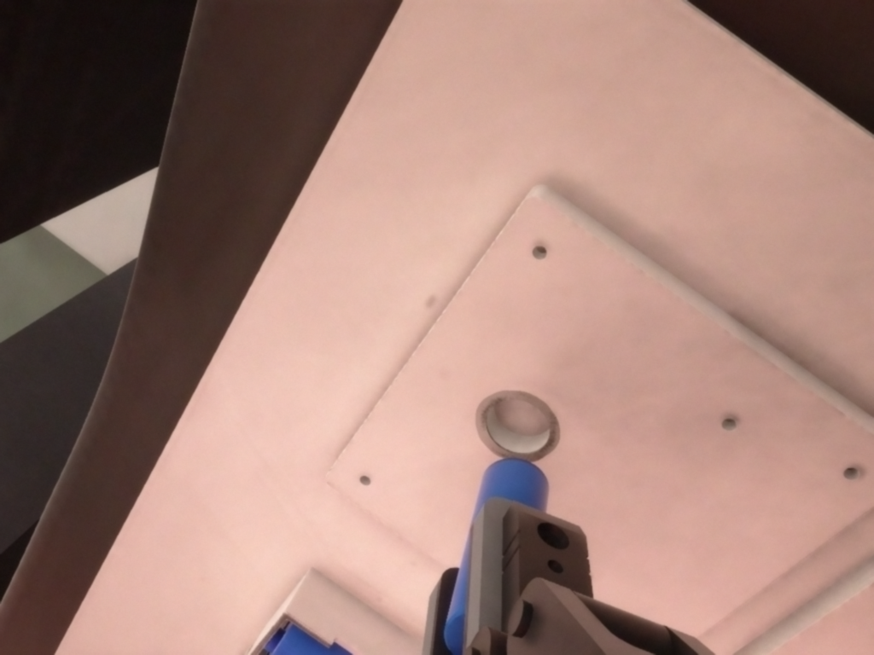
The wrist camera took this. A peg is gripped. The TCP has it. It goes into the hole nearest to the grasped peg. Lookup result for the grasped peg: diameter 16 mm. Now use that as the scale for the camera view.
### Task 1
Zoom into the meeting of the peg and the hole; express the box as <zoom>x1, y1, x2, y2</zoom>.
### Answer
<zoom>460, 360, 620, 520</zoom>
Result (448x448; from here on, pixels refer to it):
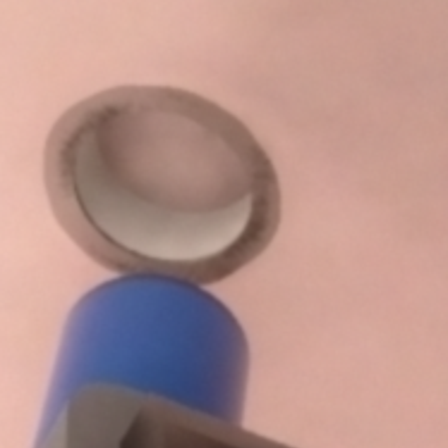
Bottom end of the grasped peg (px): [154, 350]
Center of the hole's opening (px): [161, 189]
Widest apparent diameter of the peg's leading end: 192 px
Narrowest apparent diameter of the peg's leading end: 155 px
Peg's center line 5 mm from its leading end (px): [148, 385]
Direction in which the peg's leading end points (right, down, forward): [0.19, -0.42, 0.89]
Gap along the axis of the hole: 24 mm
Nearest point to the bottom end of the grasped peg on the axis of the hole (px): [102, 341]
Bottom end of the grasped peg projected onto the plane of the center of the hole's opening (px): [209, 196]

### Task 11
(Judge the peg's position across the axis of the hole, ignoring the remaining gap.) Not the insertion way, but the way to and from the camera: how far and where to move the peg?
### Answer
1 mm farther from the camera

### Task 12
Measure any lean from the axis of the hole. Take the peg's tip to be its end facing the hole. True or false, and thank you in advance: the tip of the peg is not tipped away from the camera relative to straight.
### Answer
False

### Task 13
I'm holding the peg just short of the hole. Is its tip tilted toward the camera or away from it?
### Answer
Away from the camera.

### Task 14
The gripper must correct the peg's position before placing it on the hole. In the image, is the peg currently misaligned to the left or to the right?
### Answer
To the right

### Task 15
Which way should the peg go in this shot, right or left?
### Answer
It should go left.
